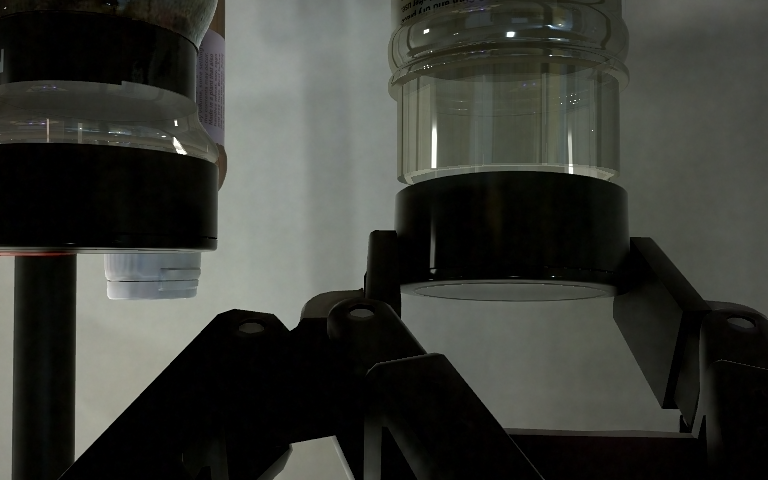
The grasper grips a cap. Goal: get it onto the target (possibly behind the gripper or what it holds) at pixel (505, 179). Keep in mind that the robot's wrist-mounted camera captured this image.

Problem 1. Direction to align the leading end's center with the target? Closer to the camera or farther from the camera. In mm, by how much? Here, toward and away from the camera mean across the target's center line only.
4 mm closer
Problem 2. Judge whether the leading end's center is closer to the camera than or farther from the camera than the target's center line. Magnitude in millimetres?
4 mm farther
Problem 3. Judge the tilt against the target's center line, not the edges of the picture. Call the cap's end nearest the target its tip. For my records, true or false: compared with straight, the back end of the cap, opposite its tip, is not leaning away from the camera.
True
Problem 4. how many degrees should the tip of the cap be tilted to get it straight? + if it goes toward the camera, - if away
+7.4°
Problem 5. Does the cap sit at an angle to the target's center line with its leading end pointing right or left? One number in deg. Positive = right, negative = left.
0.1
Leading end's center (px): (508, 200)
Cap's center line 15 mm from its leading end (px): (508, 262)
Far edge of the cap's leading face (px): (508, 221)
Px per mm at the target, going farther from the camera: 0.5
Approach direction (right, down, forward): [0.00, -1.00, 0.04]
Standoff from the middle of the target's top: 5 mm
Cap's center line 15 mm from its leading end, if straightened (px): (508, 263)
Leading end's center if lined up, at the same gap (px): (506, 198)
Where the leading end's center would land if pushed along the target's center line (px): (508, 181)
